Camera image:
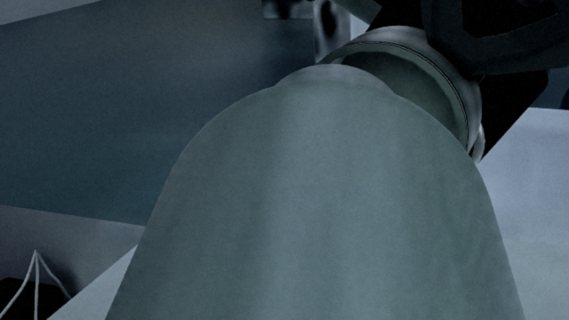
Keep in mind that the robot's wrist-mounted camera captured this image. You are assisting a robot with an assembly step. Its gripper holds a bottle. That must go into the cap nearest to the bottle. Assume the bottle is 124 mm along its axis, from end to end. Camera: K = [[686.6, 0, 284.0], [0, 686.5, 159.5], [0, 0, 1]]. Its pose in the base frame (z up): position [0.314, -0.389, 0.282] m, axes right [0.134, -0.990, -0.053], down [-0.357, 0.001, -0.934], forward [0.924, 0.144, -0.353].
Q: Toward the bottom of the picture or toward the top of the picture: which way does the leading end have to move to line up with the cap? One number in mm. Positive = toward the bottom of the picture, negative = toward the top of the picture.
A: 1
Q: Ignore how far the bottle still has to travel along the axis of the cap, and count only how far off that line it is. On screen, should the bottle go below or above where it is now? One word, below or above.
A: below
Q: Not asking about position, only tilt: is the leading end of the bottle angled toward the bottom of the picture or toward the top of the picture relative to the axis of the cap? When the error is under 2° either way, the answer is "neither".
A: Up
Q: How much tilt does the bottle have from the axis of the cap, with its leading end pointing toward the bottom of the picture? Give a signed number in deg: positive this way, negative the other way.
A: -9
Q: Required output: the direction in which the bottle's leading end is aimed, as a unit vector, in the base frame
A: [0.98, 0.03, 0.17]
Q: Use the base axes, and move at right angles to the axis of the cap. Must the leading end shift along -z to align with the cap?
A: Yes
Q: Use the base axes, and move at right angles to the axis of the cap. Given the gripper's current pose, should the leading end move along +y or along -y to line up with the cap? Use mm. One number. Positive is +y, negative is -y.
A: -9
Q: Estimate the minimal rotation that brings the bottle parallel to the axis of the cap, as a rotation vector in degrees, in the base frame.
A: [3, 10, -18]
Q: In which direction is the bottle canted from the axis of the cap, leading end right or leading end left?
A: Left
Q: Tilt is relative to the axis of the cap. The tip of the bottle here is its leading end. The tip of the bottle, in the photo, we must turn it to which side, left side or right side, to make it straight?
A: right
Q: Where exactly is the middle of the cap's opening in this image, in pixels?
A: (374, 132)
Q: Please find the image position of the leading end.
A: (330, 134)
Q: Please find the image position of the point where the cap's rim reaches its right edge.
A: (459, 144)
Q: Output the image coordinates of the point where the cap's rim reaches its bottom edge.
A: (370, 208)
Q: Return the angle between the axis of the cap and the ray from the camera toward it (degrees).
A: 25°
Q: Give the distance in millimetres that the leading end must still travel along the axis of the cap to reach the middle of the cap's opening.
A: 10 mm
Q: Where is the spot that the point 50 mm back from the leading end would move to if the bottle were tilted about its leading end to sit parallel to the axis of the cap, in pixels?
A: (250, 208)
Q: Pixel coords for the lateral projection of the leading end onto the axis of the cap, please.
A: (364, 144)
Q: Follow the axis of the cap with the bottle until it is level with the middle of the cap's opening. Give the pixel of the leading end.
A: (342, 123)
